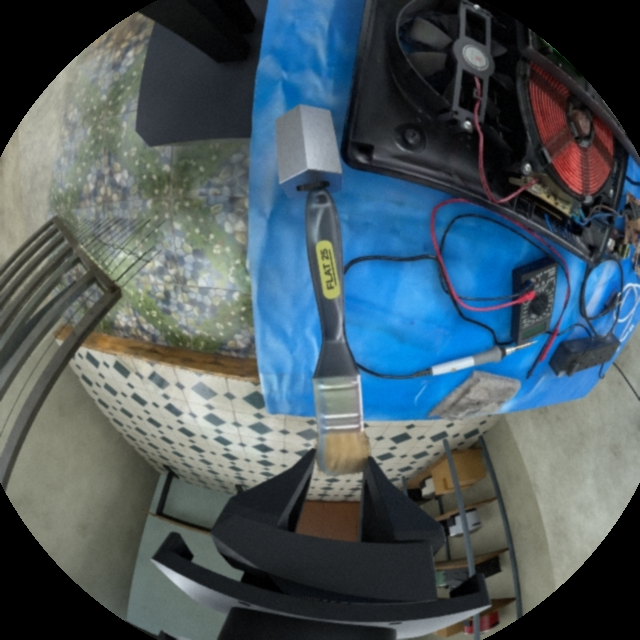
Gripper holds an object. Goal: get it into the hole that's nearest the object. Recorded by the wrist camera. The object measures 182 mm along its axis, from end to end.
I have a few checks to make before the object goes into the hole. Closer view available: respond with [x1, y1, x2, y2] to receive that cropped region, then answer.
[270, 170, 430, 330]
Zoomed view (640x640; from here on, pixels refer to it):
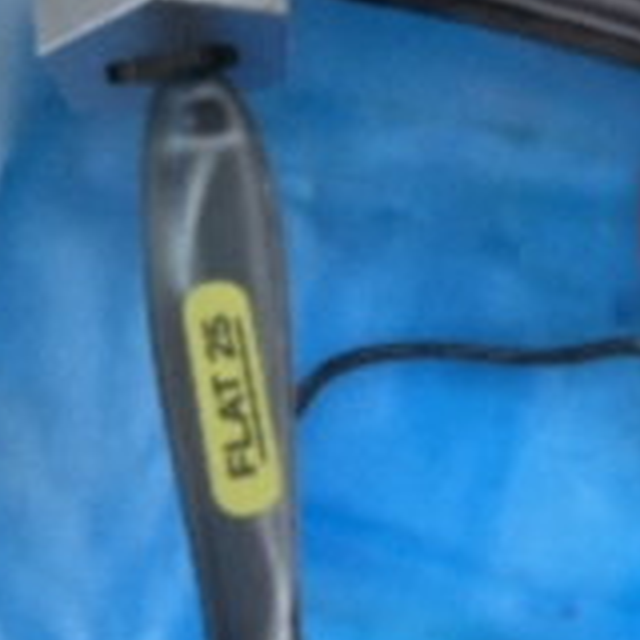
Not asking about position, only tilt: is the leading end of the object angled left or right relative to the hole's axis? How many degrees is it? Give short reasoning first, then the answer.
Leading end at (189, 66)
50 mm back along its center line: (223, 362)
If it were straight, that would be at (227, 369)
The difference has a component of 2.6 px left
At about 6.94 px/mm, that's 2.6 / 6.94 = 0.4 mm
Its tail end leans asin(0.4 / 50) = 0° that way
Final answer: 0 degrees
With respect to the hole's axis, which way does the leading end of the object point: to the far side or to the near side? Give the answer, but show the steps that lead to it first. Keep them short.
If it were straight, the object would be seen about 62° from end-on
It's seen about 57° from end-on
Its tail end leans 62 - 57 = 5° to the near side, so its leading end points to the far side
Final answer: far side
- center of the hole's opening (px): (171, 65)
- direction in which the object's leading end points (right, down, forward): [-0.10, -0.99, 0.04]
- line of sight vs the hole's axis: 62 degrees
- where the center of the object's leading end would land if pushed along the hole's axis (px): (189, 63)
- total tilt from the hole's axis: 5 degrees
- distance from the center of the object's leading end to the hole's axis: 2.8 mm
